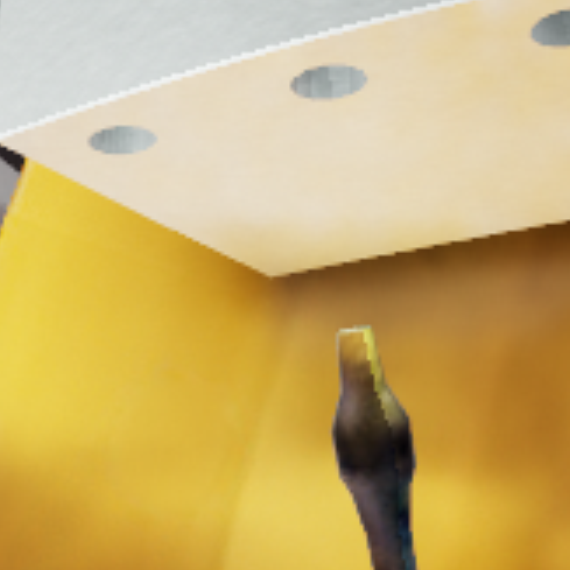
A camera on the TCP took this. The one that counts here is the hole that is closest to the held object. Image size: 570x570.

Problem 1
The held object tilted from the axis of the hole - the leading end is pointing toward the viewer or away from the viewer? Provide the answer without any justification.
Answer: Toward
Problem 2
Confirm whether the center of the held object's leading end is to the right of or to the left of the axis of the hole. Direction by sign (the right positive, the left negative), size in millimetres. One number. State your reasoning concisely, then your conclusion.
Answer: Leading end at (354, 329), hole at (329, 82)
Gap along the axis ≈ 31.4 mm
Pushed straight in, it lands at (326, 75)
Its miss has a component of 1.6 px to the left
Scale that way ≈ 8.25 px/mm
Offset = 1.6 / 8.25 = 0.2 mm
=> -0.2
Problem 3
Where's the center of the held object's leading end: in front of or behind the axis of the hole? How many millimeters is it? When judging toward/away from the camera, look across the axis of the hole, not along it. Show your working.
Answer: Leading end at (354, 329), hole at (329, 82)
Gap along the axis ≈ 31.4 mm
Pushed straight in, it lands at (326, 75)
Its miss has a component of 7.8 px toward the viewer
Scale that way ≈ 3.72 px/mm
Offset = 7.8 / 3.72 = 2.1 mm
=> 2.1 mm in front
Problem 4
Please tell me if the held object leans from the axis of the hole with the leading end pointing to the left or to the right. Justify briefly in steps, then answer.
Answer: Leading end at (354, 329)
20 mm back along its center line: (383, 501)
If it were straight, that would be at (374, 511)
The difference has a component of 10.1 px to the right
At about 9.02 px/mm, that's 10.1 / 9.02 = 1.1 mm
Its back end leans asin(1.1 / 20) = 3° that way, so its leading end points to the left
=> Left
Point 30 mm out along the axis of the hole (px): (354, 321)
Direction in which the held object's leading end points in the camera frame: [-0.16, -0.98, -0.13]
